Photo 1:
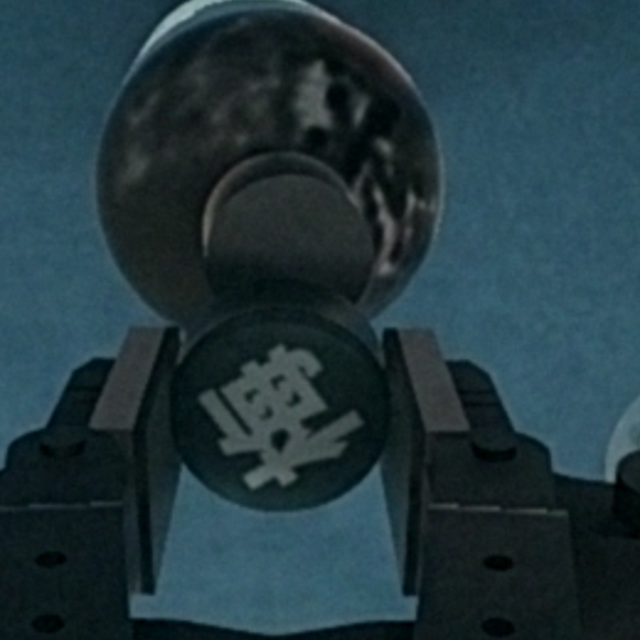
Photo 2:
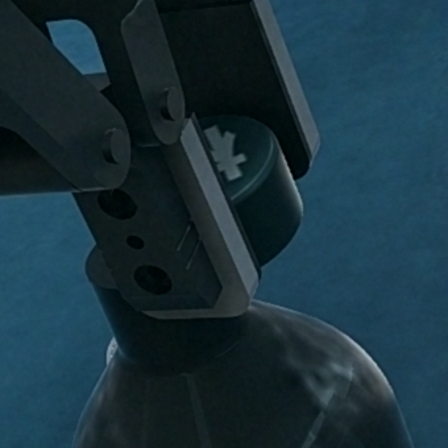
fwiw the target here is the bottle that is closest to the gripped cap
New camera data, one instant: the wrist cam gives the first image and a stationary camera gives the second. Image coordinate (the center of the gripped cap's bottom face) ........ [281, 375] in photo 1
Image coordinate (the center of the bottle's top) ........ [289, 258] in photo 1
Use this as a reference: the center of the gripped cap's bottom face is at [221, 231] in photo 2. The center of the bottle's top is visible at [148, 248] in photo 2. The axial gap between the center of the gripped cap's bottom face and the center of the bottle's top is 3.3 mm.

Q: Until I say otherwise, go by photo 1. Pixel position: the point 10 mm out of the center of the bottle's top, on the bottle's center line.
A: [294, 278]
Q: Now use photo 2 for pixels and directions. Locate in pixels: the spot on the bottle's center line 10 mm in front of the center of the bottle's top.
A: [129, 202]
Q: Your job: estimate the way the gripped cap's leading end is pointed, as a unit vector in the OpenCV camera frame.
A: [0.32, 0.77, 0.56]
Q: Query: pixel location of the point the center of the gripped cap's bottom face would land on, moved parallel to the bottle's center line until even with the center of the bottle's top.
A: [227, 247]
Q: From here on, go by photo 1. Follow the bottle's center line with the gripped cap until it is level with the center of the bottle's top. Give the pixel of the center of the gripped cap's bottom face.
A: [279, 367]
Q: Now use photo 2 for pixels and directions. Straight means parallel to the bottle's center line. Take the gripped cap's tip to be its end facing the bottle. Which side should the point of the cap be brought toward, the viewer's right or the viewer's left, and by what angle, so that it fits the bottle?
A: The viewer's left, 2°
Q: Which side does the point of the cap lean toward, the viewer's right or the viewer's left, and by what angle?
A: The viewer's right, 2°
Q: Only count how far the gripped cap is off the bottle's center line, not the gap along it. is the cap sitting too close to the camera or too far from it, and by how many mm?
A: too close to the camera, 10.1 mm
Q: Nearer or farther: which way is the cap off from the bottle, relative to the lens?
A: Nearer
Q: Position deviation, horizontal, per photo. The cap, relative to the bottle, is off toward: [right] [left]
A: Right
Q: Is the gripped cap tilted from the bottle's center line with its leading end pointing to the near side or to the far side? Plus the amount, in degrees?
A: far side, 4 degrees
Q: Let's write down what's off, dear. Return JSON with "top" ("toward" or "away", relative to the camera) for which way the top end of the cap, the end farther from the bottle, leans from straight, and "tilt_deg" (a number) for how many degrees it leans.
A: {"top": "toward", "tilt_deg": 4}
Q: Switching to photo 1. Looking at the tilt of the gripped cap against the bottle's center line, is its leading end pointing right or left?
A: right
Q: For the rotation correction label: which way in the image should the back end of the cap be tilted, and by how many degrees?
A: Right, 5°
